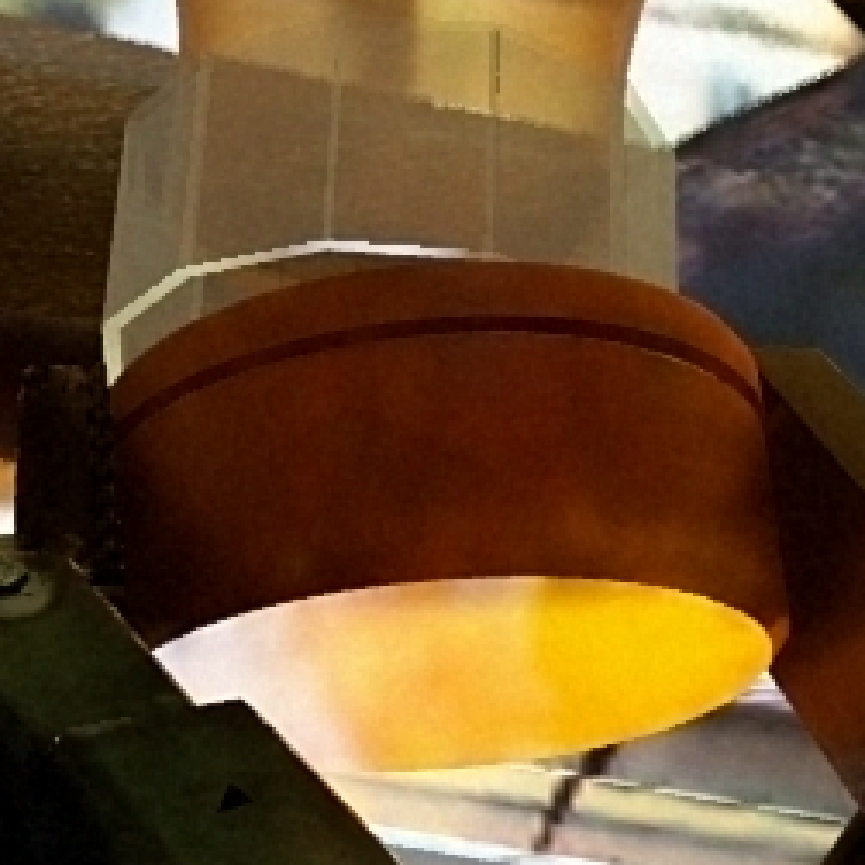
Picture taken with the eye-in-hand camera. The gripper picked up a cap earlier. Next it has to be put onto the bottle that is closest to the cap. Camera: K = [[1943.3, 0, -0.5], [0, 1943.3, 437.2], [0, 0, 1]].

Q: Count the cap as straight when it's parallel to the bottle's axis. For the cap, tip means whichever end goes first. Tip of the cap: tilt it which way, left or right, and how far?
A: 7° to the right
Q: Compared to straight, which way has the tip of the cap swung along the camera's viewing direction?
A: Away from the camera
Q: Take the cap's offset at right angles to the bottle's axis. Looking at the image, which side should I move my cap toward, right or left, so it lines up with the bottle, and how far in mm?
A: Left, 3.0 mm
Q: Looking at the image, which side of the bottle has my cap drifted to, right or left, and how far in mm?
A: Right, 3.0 mm
